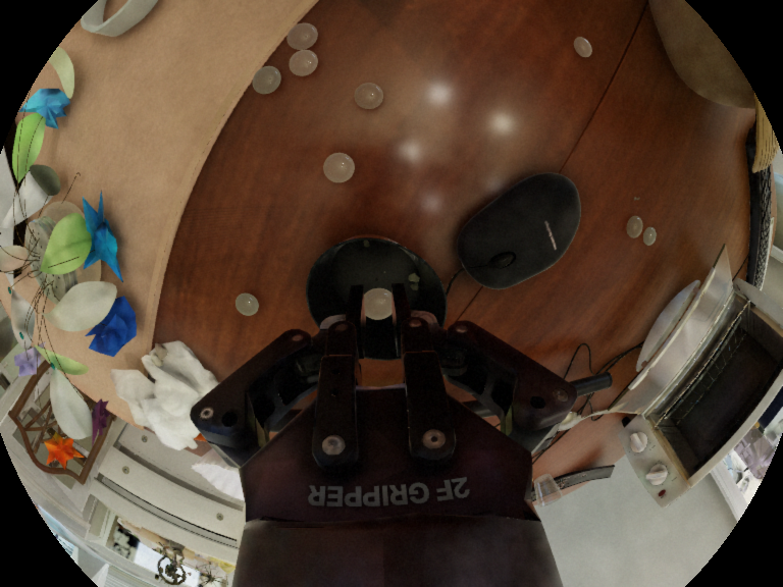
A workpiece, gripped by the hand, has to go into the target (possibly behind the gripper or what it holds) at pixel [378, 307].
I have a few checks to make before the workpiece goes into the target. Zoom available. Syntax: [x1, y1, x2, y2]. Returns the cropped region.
[250, 110, 550, 410]
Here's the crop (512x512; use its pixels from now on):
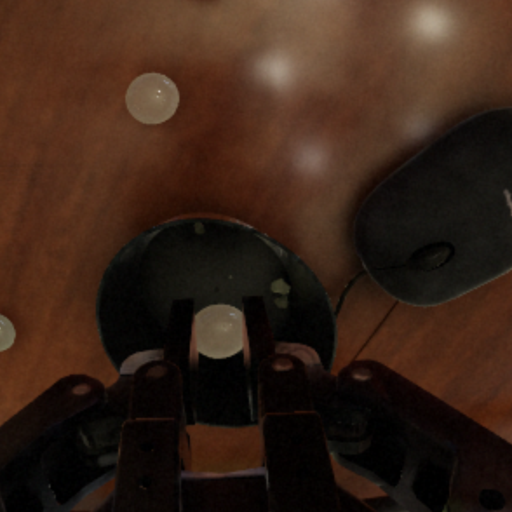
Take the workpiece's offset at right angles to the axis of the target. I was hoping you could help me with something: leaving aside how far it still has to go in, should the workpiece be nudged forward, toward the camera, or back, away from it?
back
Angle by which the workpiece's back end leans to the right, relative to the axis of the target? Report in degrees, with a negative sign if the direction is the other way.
0
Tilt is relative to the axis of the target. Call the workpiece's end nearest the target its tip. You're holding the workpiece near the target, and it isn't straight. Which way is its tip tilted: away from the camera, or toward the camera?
toward
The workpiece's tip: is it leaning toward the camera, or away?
toward
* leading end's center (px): (219, 324)
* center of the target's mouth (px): (219, 337)
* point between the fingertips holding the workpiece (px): (219, 325)
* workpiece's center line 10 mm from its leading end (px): (220, 342)
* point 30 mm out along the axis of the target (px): (222, 388)
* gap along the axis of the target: 8.2 mm
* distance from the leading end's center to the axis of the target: 10.0 mm
